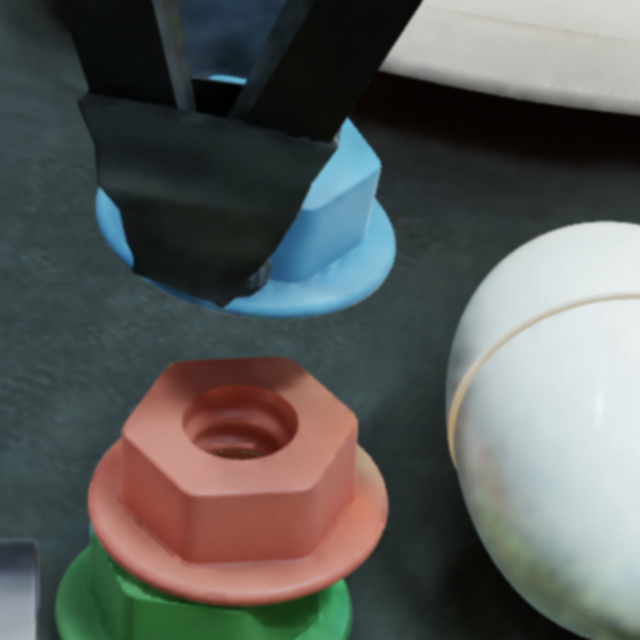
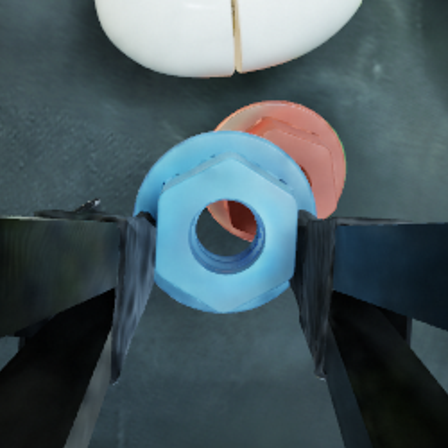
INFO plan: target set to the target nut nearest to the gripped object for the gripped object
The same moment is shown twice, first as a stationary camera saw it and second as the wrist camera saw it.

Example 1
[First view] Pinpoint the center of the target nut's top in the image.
x=239, y=422
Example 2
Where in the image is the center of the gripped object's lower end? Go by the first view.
x=243, y=233
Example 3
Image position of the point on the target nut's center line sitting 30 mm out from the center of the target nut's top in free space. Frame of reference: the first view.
x=245, y=211
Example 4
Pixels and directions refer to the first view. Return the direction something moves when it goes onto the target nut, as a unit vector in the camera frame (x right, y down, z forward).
[-0.03, 0.80, 0.60]
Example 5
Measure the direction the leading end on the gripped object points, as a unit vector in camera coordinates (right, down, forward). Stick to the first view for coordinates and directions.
[-0.18, 0.82, 0.55]
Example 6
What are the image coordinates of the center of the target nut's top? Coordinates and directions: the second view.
x=282, y=189
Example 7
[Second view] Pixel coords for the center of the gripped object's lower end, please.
x=225, y=220
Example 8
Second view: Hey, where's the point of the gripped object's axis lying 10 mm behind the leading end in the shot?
x=226, y=232
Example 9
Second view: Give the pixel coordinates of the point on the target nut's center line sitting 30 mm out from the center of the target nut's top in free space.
x=310, y=242
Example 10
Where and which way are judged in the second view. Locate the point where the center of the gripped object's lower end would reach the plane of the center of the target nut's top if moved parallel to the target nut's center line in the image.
x=219, y=193
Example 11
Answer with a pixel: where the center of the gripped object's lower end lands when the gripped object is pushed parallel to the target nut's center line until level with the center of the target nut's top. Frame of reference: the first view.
x=240, y=347
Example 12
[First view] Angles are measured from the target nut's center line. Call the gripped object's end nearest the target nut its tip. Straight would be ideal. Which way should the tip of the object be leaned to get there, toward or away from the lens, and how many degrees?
Away from the lens, 3°
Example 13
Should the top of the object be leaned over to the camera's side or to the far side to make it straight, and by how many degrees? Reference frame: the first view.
To the camera's side, 3 degrees.
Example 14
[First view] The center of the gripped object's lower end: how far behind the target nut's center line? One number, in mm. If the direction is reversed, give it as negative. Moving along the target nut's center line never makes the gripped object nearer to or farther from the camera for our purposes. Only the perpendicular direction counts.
13.5
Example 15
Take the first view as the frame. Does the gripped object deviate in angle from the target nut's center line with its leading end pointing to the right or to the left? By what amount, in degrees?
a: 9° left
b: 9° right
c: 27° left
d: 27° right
a
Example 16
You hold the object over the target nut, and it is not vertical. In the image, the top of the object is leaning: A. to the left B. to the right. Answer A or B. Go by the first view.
B
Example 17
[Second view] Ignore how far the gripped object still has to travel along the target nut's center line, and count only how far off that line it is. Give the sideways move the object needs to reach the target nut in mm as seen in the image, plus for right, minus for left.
+12.8 mm
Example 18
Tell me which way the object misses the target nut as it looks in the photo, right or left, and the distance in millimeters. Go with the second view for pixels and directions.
Left, 12.8 millimeters
